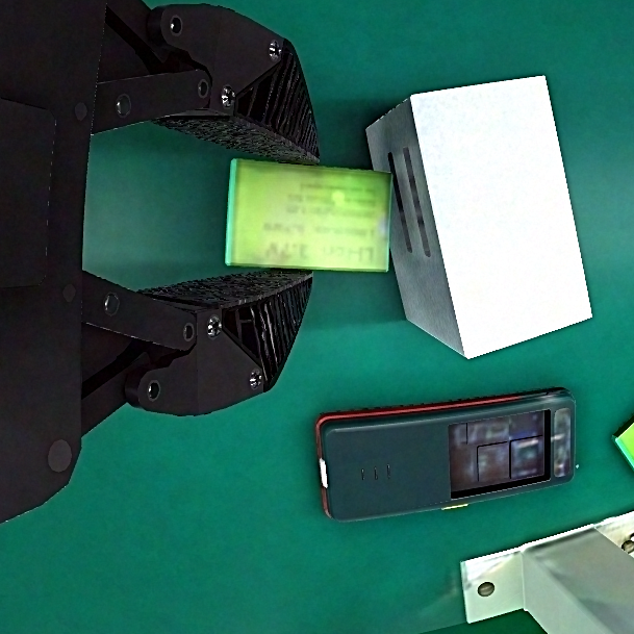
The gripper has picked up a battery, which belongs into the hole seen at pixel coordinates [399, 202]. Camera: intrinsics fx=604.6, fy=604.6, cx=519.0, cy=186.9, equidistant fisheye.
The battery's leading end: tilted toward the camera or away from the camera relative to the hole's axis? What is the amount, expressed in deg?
Away, 4.8 degrees
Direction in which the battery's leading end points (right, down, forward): [0.88, 0.08, 0.48]
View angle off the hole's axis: 76.6 degrees
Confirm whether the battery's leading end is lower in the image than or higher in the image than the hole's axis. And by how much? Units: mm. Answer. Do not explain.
Lower, 6 mm
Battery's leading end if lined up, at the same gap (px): (381, 206)
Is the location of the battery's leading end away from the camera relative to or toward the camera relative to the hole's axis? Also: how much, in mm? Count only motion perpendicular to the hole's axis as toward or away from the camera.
Toward, 7 mm
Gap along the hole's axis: 7 mm
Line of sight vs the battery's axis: 73.5 degrees
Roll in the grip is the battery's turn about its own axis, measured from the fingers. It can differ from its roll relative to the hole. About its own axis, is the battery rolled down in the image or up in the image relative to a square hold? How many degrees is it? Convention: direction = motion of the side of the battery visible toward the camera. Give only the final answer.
Up, 1.1 degrees
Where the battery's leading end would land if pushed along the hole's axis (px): (407, 218)
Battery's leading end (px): (389, 222)
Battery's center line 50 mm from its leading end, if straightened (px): (248, 254)
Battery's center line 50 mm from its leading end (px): (245, 213)
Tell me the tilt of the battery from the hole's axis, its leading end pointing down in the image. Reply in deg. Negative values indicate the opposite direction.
15.5
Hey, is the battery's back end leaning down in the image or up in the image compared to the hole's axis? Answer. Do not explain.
Up
